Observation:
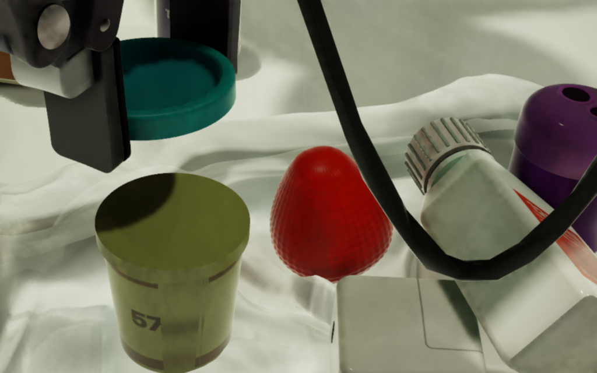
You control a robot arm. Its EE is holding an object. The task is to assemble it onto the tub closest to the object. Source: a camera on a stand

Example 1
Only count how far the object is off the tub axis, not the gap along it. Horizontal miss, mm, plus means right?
-5.6 mm
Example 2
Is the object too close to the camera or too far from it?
Too far
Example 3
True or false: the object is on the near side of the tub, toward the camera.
False
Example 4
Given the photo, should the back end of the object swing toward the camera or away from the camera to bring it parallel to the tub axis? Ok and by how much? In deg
Toward, 2.1°
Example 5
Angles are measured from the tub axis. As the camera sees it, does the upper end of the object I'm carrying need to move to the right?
Yes
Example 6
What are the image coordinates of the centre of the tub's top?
(173, 217)
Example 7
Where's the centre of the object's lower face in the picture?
(150, 96)
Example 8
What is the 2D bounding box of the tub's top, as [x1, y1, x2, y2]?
[96, 173, 249, 268]
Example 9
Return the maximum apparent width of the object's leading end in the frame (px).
173 px
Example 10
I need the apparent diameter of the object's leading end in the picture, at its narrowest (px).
82 px
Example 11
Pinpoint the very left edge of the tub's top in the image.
(94, 220)
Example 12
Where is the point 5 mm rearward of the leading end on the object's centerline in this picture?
(148, 81)
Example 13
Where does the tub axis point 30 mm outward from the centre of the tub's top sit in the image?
(171, 134)
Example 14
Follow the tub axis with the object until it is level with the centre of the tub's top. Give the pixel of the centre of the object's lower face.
(153, 180)
